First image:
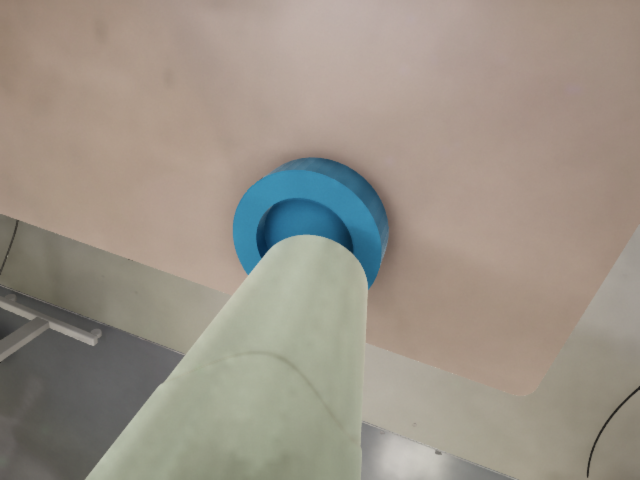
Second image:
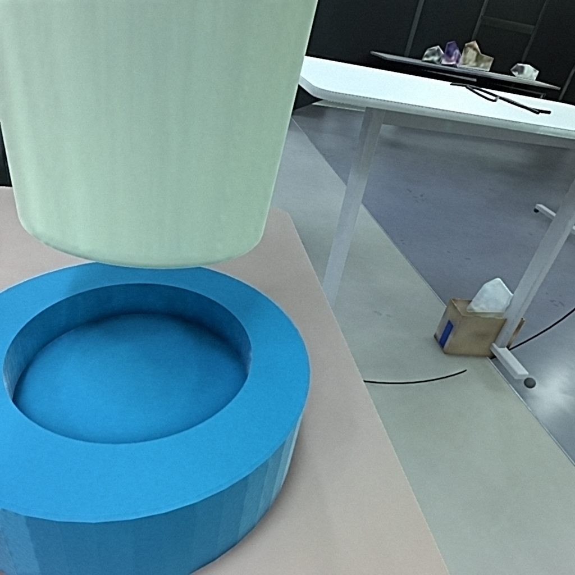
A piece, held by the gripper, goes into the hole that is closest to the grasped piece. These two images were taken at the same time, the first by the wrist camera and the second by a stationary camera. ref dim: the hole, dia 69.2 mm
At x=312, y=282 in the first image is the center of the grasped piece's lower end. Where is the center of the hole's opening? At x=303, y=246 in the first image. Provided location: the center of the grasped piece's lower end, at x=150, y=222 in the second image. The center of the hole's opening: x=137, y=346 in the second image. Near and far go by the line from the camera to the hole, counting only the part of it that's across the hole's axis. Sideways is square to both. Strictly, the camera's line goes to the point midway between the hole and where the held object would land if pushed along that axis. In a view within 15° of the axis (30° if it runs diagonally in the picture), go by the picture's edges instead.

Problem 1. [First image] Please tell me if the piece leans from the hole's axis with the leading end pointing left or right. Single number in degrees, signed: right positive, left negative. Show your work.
Leading end at x=312, y=282
50 mm back along its center line: x=292, y=336
If it were straight, that would be at x=283, y=331
The difference has a component of 10.9 px right
At about 1.99 px/mm, that's 10.9 / 1.99 = 5.5 mm
Its rear end leans asin(5.5 / 50) = 6° that way, so its leading end points left
So: -6

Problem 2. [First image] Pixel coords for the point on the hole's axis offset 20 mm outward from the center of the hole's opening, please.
x=293, y=259

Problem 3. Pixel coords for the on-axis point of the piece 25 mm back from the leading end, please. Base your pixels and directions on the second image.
x=153, y=135

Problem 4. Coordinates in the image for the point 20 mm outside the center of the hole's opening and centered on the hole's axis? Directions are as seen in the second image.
x=136, y=292

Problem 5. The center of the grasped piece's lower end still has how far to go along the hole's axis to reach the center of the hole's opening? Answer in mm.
32.7 mm

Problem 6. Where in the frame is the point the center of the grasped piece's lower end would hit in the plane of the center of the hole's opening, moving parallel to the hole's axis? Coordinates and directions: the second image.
x=151, y=311

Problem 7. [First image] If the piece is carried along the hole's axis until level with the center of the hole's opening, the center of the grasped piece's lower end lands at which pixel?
x=327, y=258

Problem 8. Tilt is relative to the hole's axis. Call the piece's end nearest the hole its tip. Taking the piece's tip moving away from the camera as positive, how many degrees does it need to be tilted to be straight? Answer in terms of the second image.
6°
